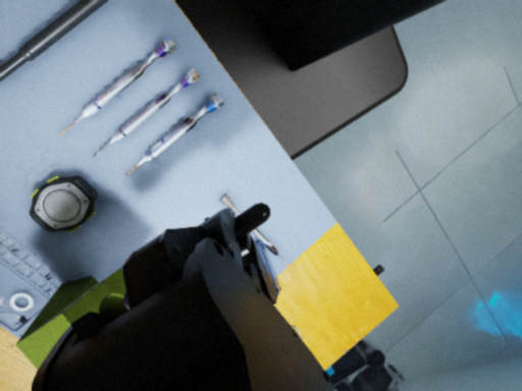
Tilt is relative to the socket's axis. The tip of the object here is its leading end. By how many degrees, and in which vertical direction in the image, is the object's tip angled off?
3° down
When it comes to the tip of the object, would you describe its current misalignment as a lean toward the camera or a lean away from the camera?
Toward
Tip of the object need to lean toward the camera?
No
